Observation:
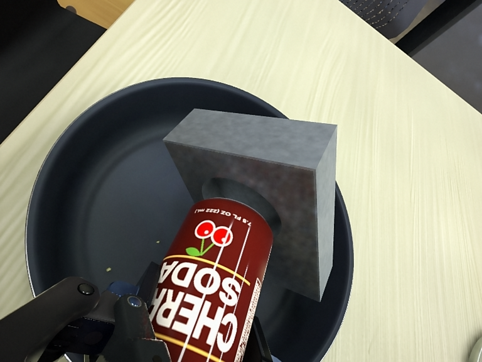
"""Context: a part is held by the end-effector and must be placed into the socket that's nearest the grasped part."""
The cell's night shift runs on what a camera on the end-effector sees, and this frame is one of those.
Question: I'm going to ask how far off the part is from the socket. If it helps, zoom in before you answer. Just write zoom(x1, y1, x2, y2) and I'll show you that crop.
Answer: zoom(50, 72, 340, 362)
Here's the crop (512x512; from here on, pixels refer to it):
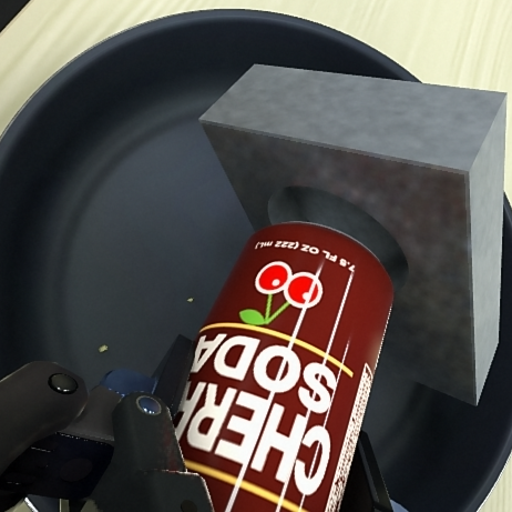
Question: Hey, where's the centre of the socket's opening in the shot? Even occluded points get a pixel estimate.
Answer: (334, 244)
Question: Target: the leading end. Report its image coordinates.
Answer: (321, 264)
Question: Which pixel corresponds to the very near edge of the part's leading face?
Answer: (342, 229)
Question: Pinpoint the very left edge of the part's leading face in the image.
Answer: (259, 236)
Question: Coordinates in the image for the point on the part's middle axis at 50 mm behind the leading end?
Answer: (271, 393)
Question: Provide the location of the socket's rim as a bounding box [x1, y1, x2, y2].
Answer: [267, 186, 408, 294]
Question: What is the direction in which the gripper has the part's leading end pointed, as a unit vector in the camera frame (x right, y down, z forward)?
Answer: [0.29, -0.71, 0.64]
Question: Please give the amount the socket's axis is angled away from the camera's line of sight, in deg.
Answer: 62 degrees
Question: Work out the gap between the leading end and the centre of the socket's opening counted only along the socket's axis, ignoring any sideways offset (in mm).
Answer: 9.2 mm
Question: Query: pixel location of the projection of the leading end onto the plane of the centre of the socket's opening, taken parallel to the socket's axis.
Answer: (333, 246)
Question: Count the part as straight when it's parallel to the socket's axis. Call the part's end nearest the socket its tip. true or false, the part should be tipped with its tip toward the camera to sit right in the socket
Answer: true
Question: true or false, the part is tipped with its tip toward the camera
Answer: false
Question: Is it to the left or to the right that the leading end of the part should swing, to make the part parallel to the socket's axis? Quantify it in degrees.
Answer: Right, 10 degrees
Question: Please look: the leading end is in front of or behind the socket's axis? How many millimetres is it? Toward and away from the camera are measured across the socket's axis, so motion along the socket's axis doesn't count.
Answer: Behind, 2.6 mm
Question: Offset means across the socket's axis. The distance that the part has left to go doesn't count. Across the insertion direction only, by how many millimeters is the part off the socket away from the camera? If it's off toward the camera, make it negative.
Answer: +2.6 mm
